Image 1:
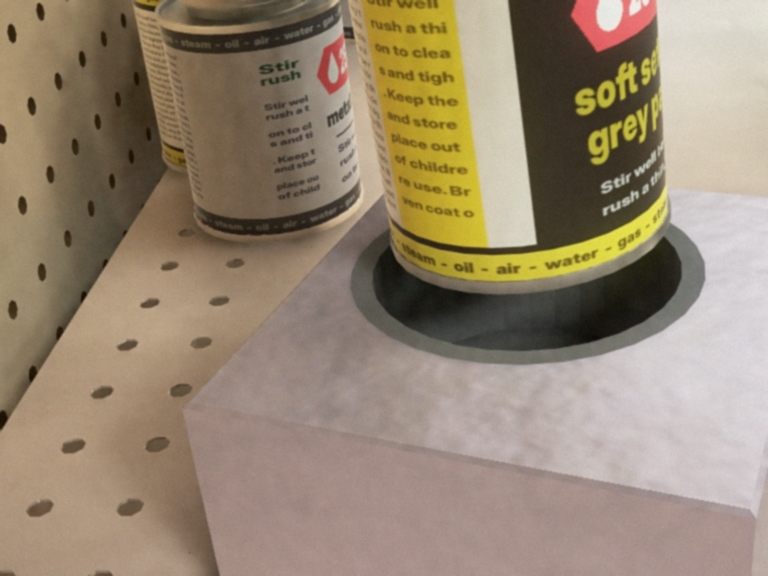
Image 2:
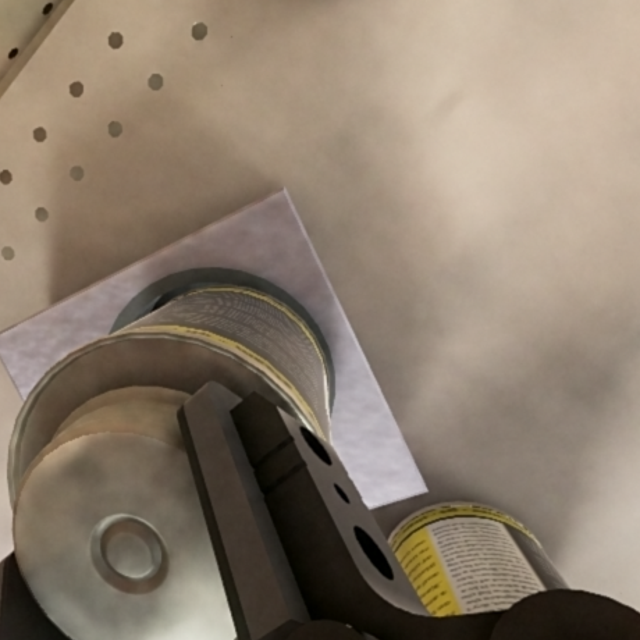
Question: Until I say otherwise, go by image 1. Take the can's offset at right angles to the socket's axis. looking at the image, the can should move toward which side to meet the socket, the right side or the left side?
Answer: the left side
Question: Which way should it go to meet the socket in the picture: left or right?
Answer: Left
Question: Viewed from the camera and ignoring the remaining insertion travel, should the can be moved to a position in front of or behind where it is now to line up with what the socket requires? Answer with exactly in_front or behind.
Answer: in_front
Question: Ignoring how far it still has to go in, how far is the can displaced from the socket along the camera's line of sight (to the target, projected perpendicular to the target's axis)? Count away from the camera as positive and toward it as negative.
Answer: +6.3 mm
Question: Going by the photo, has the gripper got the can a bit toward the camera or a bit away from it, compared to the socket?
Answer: A bit away from the camera, 6.3 mm.
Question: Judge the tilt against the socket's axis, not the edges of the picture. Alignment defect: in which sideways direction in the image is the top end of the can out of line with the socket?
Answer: Left
